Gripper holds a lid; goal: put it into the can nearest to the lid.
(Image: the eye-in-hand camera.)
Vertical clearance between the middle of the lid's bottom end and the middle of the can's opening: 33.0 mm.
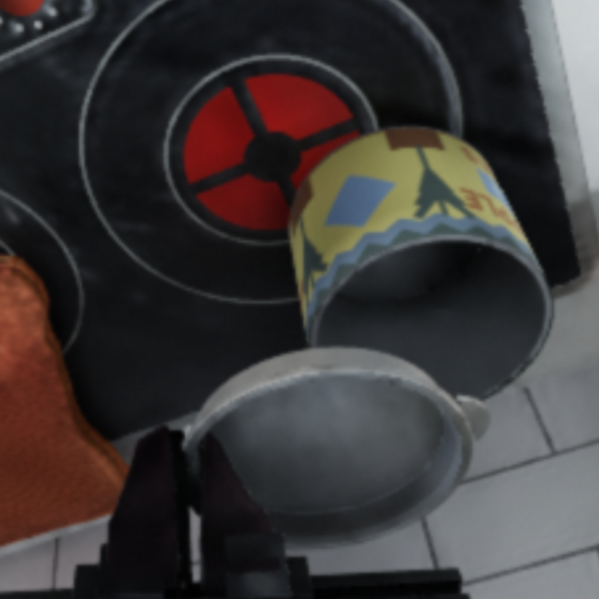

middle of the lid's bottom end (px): [320, 435]
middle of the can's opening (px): [430, 333]
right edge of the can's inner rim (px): [546, 306]
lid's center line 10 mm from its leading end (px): [325, 471]
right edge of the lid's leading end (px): [447, 408]
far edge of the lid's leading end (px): [343, 504]
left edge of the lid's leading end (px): [197, 462]
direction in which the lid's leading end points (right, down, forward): [-0.07, -0.69, 0.72]
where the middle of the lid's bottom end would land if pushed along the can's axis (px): [304, 337]
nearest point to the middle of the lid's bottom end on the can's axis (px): [461, 430]
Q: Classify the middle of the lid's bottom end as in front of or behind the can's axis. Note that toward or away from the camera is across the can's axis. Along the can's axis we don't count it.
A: in front
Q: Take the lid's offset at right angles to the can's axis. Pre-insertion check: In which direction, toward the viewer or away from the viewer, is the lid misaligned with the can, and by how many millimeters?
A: Toward the viewer, 8.9 mm
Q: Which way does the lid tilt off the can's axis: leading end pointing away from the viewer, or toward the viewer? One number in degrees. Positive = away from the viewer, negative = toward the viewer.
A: -3
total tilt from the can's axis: 3°
